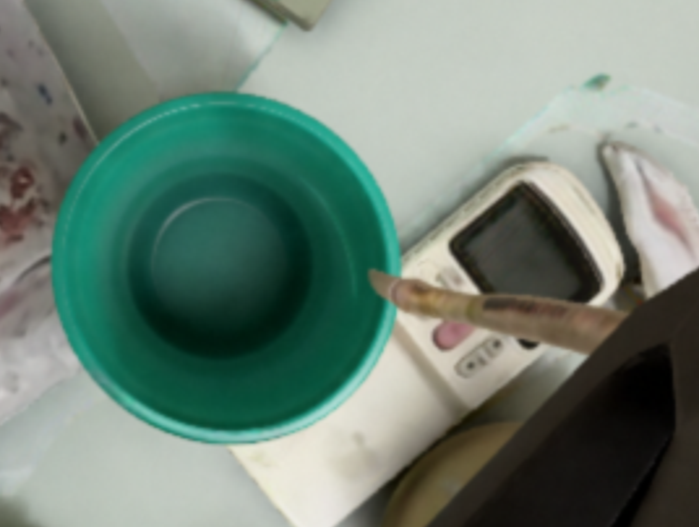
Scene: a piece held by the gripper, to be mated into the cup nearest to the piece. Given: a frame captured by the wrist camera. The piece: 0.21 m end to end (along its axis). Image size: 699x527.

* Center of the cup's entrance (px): (230, 269)
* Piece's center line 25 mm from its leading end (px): (389, 283)
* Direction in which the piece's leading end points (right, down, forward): [-0.15, -0.04, 0.99]

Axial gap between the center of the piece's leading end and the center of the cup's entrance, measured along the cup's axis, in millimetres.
Hard to tell when looking along the axis: roughly 0 to 23 mm. A look from the side would help.

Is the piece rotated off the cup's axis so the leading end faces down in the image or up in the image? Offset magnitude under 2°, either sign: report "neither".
neither
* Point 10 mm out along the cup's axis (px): (230, 270)

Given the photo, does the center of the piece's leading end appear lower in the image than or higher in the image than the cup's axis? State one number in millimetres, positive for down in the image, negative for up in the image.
2.2

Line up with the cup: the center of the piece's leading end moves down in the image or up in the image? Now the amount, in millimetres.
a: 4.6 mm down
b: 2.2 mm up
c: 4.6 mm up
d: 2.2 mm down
b
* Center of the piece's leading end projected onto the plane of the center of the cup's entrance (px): (365, 278)
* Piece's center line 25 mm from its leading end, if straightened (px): (390, 281)
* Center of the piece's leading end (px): (373, 279)
